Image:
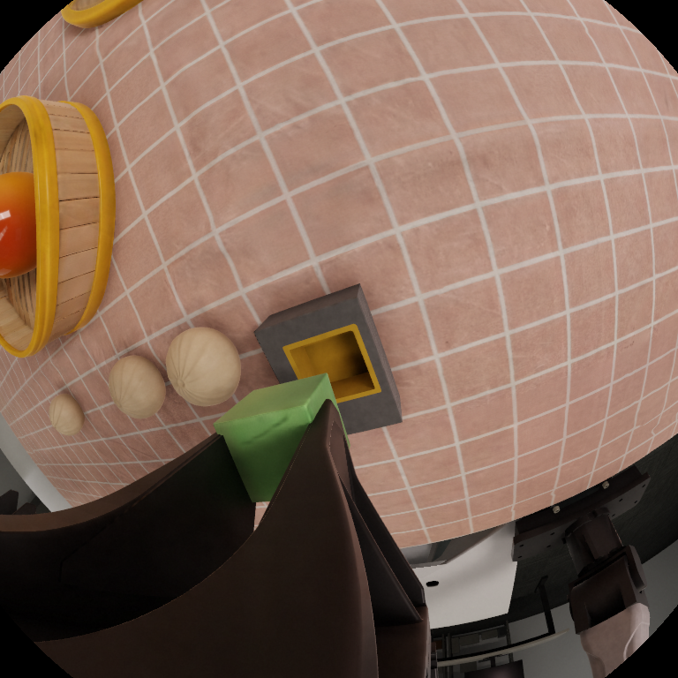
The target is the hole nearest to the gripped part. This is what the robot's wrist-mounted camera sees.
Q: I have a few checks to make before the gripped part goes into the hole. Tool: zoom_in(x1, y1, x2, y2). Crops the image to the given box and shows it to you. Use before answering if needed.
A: zoom_in(180, 280, 400, 500)
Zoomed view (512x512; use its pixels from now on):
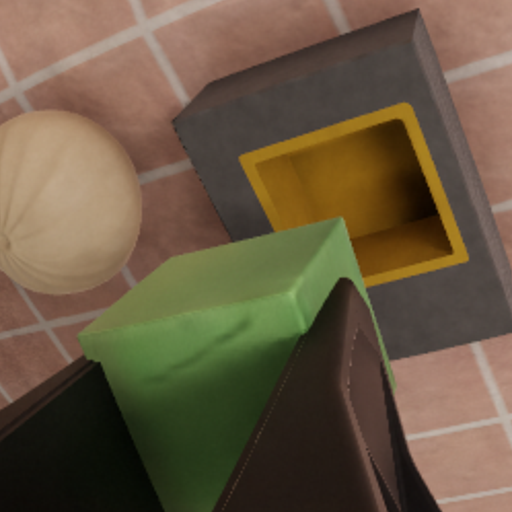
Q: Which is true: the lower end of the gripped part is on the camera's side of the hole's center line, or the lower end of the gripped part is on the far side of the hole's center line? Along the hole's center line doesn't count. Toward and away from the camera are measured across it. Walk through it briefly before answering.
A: Leading end at (282, 323), hole at (355, 210)
Gap along the axis ≈ 38.1 mm
Pushed straight in, it lands at (319, 218)
Its miss has a component of 18.5 px away from the camera
Scale that way ≈ 3.76 px/mm
Offset = 18.5 / 3.76 = 4.9 mm
=> far side
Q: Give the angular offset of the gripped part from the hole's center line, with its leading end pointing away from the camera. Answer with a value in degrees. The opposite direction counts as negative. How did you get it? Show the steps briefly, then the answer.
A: Leading end at (282, 323)
30 mm back along its center line: (234, 413)
If it were straight, that would be at (240, 446)
The difference has a component of 25.8 px towards the camera
At about 4.15 px/mm, that's 25.8 / 4.15 = 6.2 mm
Its tail end leans asin(6.2 / 30) = 12° that way, so its leading end points away from the camera
=> +12
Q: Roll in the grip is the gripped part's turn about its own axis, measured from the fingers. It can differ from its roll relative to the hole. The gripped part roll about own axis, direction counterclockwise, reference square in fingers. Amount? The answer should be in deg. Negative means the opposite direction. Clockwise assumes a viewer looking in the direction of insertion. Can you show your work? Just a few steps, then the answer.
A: Across its leading end, its midline runs from (201, 338) to (371, 304)
Square in the fingers, that would run from (200, 336) to (372, 307)
So it's rolled about 2° counterclockwise
=> +2
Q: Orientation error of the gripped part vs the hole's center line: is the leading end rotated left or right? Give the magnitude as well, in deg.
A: right, 4°
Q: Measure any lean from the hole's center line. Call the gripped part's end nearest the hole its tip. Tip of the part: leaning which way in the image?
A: Right
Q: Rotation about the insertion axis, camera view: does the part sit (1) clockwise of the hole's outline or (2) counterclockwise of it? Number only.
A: 1
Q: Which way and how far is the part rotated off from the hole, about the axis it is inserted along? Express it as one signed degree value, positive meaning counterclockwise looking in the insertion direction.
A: -3°
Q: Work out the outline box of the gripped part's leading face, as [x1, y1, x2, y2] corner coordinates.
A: [168, 214, 398, 413]
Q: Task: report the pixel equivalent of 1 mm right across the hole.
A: 4.5
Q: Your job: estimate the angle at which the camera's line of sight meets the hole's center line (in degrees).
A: 31°
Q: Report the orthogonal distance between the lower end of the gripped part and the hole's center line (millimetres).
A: 8.7 mm
